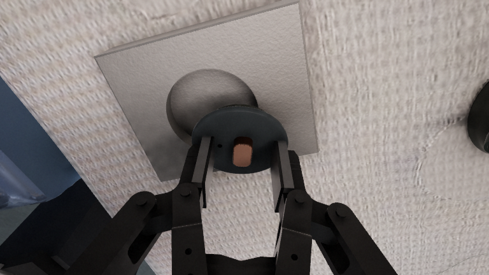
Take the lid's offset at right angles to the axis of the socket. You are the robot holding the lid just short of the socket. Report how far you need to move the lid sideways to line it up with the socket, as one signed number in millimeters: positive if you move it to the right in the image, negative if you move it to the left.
-20.4 mm

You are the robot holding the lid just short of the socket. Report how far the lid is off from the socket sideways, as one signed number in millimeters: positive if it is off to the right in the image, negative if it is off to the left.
+20.4 mm

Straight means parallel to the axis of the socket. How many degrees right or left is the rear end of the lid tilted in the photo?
2° right.

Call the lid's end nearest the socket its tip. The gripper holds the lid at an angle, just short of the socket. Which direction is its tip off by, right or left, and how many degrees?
Left, 2 degrees

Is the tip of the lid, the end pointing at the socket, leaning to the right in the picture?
No

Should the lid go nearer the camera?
Yes

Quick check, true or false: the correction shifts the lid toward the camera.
True

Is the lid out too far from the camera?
Yes

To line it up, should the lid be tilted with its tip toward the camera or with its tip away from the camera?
Tilt it 16° with its tip away from the camera.

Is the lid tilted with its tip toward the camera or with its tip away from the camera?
It's tilted 16° with its tip toward the camera.

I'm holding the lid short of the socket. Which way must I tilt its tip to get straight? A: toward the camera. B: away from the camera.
B
